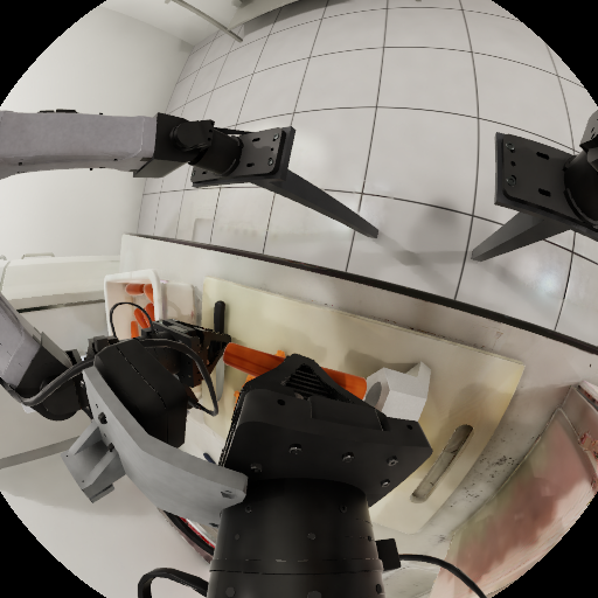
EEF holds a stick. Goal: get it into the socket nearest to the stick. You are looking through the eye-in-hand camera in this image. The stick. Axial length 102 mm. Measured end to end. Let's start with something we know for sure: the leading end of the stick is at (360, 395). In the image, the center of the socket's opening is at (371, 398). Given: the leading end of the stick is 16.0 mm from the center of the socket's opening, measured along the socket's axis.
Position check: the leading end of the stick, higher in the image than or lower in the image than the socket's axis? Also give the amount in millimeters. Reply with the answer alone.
0 mm
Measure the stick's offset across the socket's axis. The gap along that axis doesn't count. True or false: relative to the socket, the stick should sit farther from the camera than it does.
True
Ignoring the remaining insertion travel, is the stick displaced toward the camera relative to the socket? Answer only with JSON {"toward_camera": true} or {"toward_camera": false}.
{"toward_camera": true}
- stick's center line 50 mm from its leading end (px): (296, 377)
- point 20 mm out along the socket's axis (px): (349, 392)
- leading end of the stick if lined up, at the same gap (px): (354, 393)
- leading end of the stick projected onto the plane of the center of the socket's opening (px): (378, 400)
